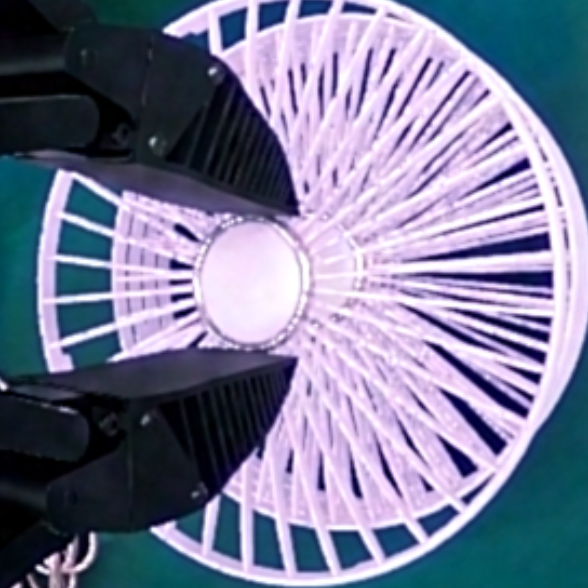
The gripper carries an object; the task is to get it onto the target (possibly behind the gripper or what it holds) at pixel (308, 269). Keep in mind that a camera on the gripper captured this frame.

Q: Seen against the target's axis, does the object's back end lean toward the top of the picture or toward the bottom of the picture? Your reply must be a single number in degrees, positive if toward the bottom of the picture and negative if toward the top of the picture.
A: -1
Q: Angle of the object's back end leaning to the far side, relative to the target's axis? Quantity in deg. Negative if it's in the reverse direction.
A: 0
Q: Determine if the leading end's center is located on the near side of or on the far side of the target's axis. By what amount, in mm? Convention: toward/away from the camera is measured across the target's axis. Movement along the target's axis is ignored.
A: near side, 1.7 mm
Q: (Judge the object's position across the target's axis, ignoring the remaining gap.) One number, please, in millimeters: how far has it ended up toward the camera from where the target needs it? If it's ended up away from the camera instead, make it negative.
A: +1.7 mm
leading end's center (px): [273, 283]
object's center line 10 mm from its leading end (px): [252, 282]
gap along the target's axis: 22.9 mm
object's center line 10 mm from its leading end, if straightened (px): [252, 283]
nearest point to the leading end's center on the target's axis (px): [267, 267]
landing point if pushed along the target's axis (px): [314, 284]
